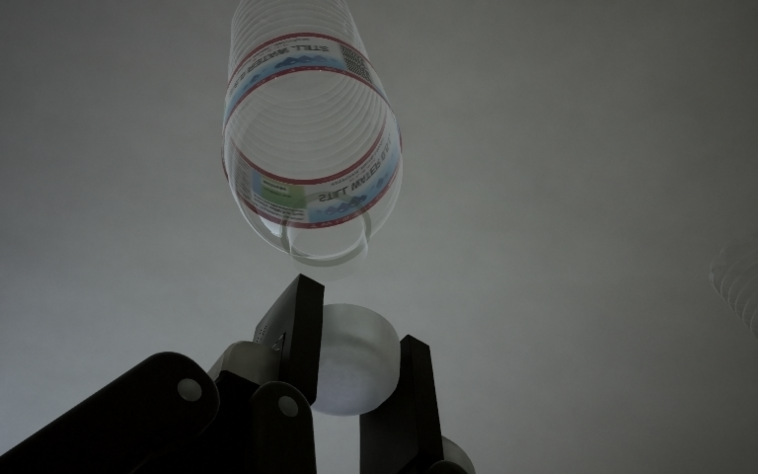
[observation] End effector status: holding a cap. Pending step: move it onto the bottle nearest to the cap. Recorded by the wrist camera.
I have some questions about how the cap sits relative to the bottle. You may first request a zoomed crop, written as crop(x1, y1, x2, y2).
crop(210, 130, 510, 430)
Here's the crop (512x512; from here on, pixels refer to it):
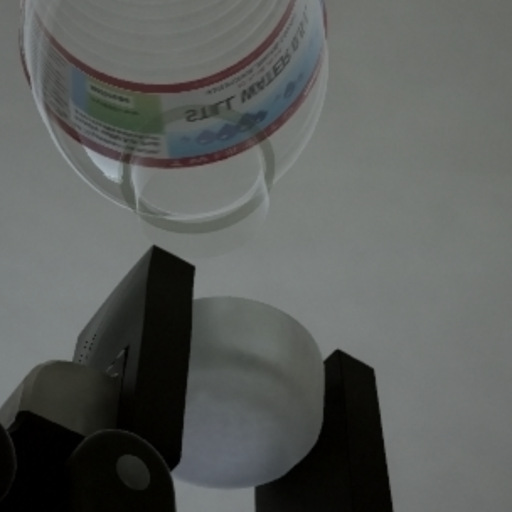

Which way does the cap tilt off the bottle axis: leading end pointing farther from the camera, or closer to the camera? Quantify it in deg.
3 degrees farther

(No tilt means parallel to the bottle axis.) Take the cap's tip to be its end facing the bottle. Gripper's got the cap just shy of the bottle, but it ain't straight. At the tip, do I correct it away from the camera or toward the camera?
Toward

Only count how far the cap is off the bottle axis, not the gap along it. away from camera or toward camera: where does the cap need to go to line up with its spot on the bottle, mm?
toward camera, 2.1 mm

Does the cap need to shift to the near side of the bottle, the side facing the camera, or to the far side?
near

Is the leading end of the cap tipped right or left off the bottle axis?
right

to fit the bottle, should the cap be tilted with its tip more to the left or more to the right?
left

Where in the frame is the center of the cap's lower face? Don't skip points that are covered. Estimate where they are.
[226, 368]

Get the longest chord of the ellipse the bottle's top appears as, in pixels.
132

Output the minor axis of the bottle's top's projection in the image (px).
103

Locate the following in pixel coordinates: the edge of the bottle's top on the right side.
[269, 197]

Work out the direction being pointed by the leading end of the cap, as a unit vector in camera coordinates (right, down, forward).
[0.01, -0.57, 0.82]

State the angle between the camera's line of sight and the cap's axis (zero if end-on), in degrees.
44

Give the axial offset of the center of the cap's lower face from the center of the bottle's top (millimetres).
35.2

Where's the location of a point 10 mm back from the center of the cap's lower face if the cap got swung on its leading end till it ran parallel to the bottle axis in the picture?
[234, 420]

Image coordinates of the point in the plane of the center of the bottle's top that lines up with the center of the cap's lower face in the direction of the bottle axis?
[202, 217]

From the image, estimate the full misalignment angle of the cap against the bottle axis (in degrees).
10
